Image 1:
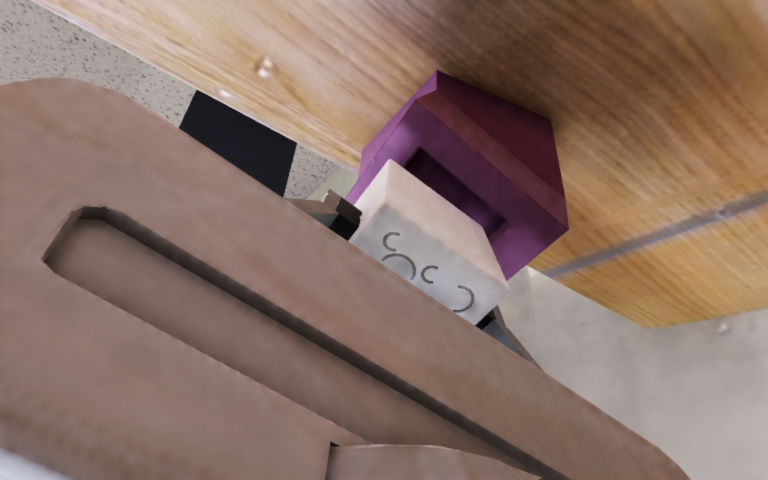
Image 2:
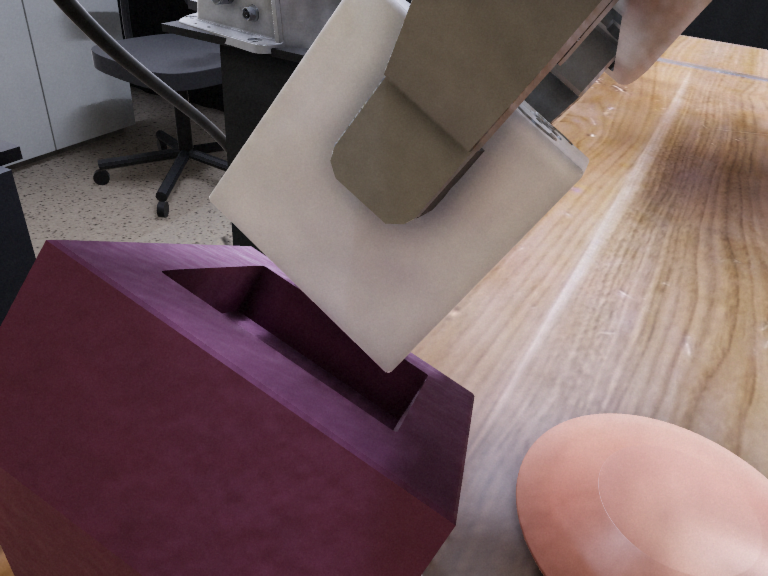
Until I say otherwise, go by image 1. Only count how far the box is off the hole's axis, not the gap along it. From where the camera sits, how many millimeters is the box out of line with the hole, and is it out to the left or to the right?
8.3 mm, to the left
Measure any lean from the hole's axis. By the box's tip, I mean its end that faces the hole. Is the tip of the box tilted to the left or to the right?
The tip is tilted to the left.
